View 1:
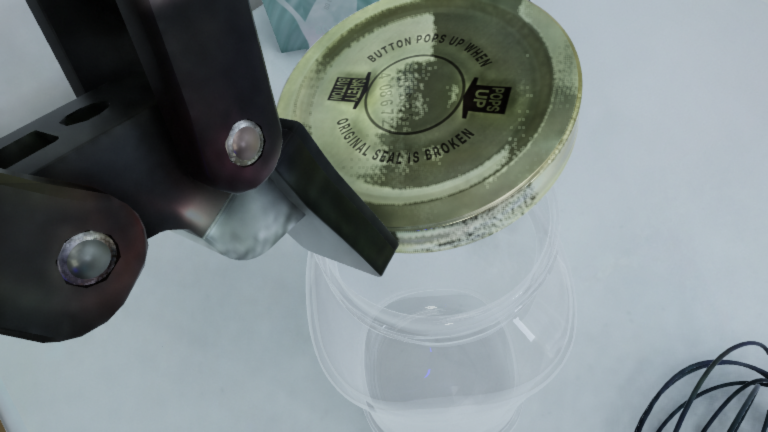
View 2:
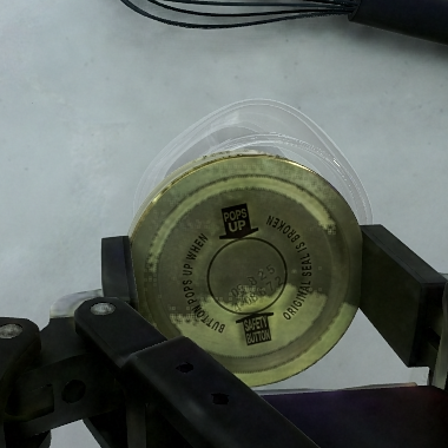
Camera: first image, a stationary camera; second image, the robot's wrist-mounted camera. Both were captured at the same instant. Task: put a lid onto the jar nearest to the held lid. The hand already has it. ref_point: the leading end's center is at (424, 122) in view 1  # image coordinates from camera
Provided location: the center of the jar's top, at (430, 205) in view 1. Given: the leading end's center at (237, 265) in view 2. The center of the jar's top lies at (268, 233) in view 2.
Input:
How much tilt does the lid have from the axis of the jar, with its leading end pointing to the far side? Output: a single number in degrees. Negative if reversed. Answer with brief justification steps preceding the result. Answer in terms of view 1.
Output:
Leading end at (424, 122)
10 mm back along its center line: (414, 92)
If it were straight, that would be at (422, 89)
The difference has a component of 1.9 px to the near side
At about 3.38 px/mm, that's 1.9 / 3.38 = 0.6 mm
Its tail end leans asin(0.6 / 10) = 3° that way, so its leading end points to the far side
Answer: +3
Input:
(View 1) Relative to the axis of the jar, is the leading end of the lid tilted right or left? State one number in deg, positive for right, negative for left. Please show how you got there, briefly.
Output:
Leading end at (424, 122)
10 mm back along its center line: (414, 92)
If it were straight, that would be at (422, 89)
The difference has a component of 7.5 px left
At about 4.76 px/mm, that's 7.5 / 4.76 = 1.6 mm
Its tail end leans asin(1.6 / 10) = 9° that way, so its leading end points right
Answer: +9
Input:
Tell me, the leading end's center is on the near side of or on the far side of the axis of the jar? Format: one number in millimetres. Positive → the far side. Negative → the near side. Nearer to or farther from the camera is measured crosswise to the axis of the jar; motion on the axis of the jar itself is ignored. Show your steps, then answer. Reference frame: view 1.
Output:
Leading end at (424, 122), jar at (430, 205)
Gap along the axis ≈ 15.3 mm
Pushed straight on, it lands at (426, 163)
Its miss has a component of 42.1 px to the far side
Scale that way ≈ 3.28 px/mm
Offset = 42.1 / 3.28 = 12.8 mm
Answer: +12.8
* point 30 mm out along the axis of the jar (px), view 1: (426, 119)
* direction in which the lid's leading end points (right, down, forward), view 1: [0.27, 0.46, 0.85]
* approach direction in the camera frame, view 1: [0.11, 0.52, 0.85]
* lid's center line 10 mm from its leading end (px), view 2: (245, 275)
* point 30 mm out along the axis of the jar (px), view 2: (286, 249)
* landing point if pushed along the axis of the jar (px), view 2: (232, 255)
